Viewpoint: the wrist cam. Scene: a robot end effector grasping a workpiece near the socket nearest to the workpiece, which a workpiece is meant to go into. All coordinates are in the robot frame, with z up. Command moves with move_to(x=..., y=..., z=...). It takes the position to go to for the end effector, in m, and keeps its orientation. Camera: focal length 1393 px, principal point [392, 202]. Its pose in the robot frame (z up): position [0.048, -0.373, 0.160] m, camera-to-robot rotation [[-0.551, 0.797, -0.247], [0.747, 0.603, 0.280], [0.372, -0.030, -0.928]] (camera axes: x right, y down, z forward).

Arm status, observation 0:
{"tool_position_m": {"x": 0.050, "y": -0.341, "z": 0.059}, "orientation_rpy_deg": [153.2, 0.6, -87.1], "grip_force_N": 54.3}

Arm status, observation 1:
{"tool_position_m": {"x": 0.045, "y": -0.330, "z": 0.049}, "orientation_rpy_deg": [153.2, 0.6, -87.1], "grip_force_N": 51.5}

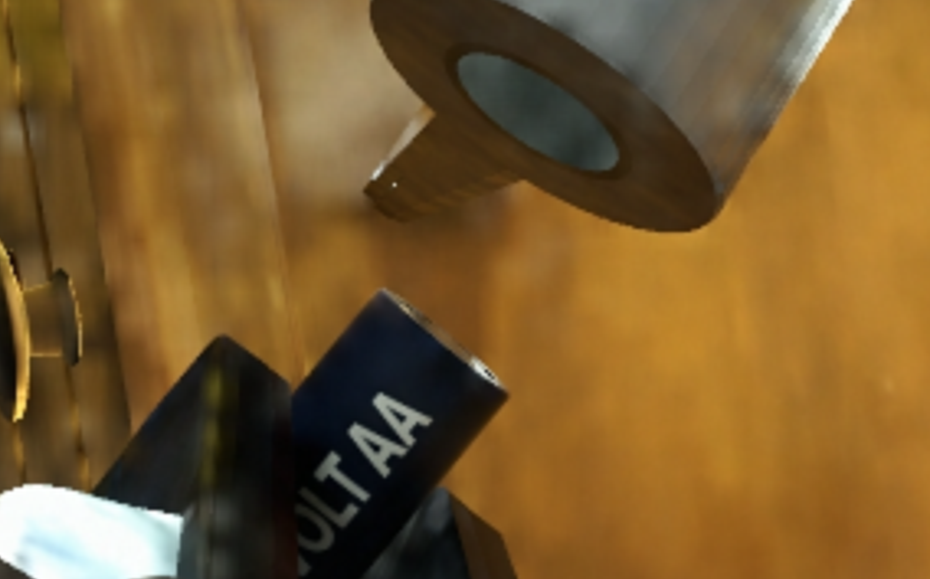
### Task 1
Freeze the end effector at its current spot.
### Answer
move_to(x=0.045, y=-0.330, z=0.049)
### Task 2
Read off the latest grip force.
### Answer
51.5 N
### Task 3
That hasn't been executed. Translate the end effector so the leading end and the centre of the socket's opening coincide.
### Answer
move_to(x=0.026, y=-0.336, z=0.053)
